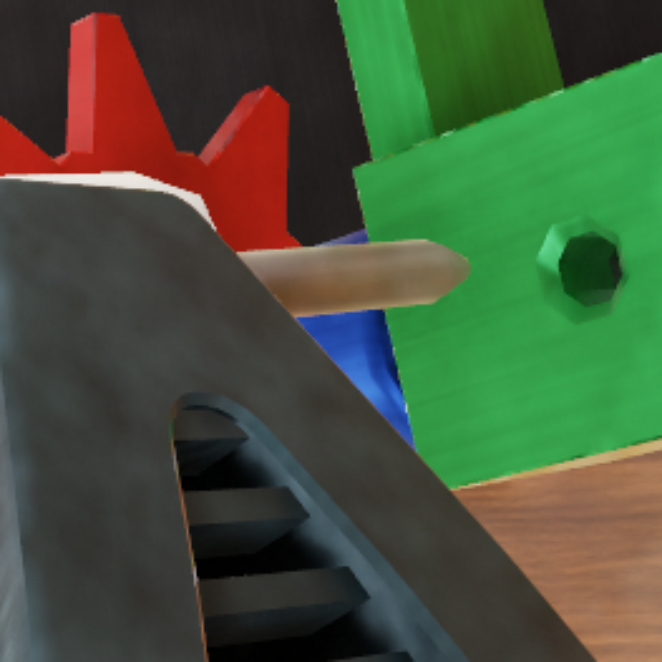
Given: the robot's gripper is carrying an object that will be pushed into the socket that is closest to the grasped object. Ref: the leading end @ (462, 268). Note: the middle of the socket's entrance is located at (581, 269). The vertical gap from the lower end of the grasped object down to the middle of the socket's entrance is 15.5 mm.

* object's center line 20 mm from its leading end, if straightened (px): (280, 278)
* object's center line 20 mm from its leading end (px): (280, 283)
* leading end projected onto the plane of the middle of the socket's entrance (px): (581, 261)
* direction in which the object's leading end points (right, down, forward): [0.67, -0.01, 0.75]
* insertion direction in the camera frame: [0.67, 0.01, 0.75]
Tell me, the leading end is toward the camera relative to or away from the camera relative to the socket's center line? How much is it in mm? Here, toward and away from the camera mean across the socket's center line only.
toward, 0.1 mm
